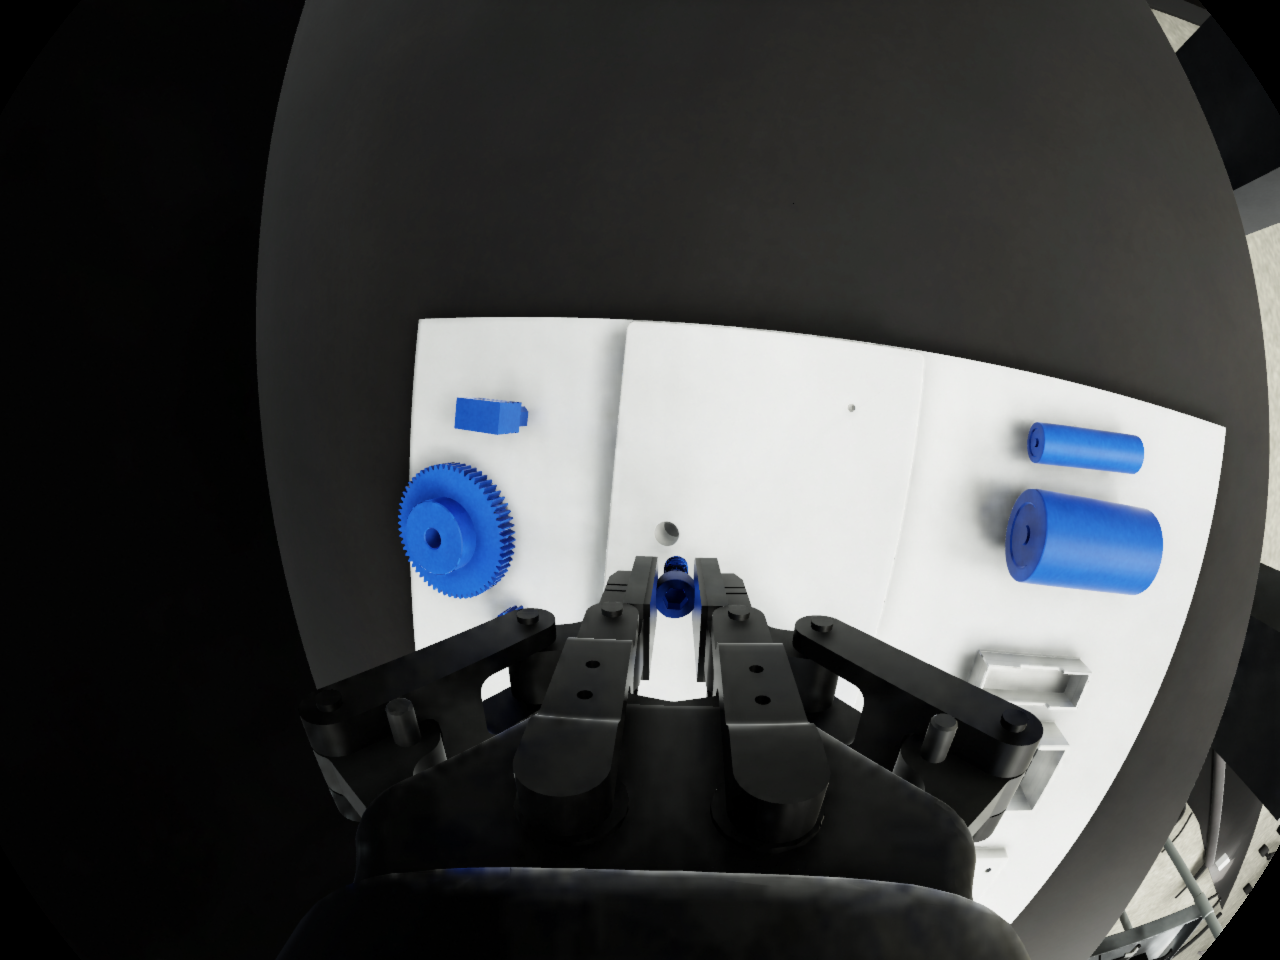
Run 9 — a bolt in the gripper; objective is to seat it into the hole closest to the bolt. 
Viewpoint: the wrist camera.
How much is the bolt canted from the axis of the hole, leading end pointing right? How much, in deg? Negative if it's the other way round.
-13

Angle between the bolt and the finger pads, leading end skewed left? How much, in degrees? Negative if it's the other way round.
0

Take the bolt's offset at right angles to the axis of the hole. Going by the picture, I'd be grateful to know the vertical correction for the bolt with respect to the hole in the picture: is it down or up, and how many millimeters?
Up, 9.4 mm

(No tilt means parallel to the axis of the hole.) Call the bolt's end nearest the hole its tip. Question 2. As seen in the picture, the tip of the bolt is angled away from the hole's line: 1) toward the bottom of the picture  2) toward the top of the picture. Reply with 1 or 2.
2

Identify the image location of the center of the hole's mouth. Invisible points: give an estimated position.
(666, 533)

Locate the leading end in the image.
(676, 566)

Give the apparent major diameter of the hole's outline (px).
25 px

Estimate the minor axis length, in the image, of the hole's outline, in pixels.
23 px

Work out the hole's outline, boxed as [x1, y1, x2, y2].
[654, 521, 678, 545]

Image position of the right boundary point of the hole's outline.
(678, 534)

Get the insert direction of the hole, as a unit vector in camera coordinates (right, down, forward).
[0.30, -0.13, 0.95]

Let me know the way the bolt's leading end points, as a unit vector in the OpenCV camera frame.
[0.08, -0.18, 0.98]

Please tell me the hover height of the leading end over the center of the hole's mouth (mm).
8.5 mm

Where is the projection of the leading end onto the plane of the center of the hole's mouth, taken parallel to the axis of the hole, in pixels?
(681, 559)

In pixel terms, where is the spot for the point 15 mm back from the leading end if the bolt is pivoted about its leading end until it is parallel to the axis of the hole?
(665, 580)
